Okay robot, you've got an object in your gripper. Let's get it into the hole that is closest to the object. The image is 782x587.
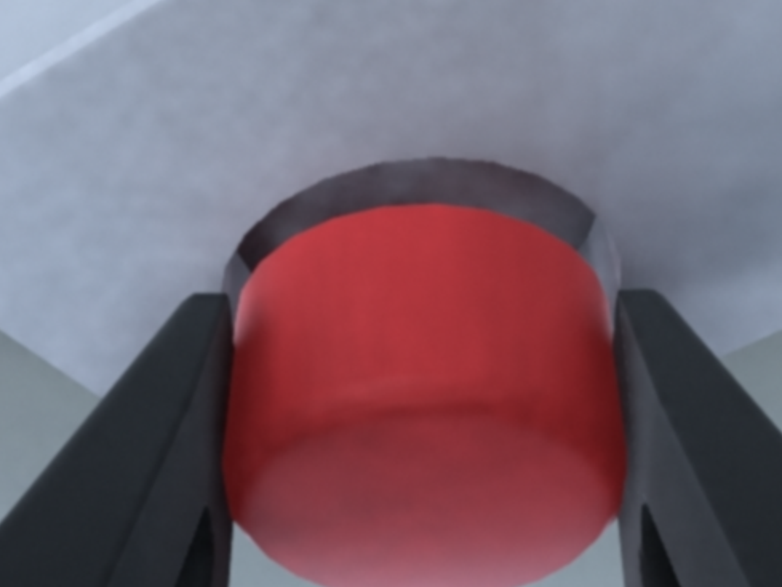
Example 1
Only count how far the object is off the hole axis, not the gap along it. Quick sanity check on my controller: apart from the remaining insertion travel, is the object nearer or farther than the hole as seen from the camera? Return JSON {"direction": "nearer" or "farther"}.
{"direction": "nearer"}
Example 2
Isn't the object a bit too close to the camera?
Yes
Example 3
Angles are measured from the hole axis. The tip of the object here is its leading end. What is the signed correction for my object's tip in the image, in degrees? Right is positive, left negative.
-4°
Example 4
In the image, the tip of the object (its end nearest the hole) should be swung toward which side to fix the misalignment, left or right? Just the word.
left
